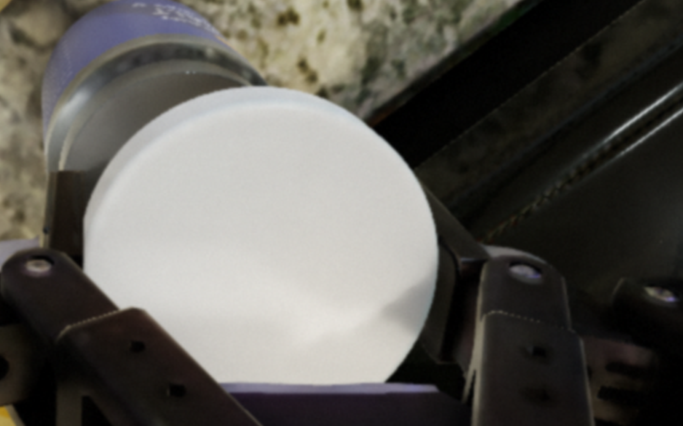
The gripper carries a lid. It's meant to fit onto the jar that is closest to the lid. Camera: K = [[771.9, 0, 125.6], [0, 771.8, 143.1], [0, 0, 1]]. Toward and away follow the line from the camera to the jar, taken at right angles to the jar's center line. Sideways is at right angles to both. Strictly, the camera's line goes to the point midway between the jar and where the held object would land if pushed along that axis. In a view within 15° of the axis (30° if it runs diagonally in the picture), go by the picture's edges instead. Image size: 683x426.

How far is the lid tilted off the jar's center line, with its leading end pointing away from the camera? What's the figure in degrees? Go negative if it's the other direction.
+7
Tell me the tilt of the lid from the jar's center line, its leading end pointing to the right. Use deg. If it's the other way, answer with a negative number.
+1
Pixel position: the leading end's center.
[249, 255]
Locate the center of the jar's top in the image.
[183, 191]
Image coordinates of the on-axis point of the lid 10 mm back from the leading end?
[261, 278]
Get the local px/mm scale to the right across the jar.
4.2
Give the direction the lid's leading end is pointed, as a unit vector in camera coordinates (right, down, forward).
[-0.06, -0.26, 0.96]
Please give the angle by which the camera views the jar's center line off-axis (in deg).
27°
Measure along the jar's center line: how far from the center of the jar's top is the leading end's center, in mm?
36.8 mm
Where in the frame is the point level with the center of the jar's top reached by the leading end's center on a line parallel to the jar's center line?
[206, 179]
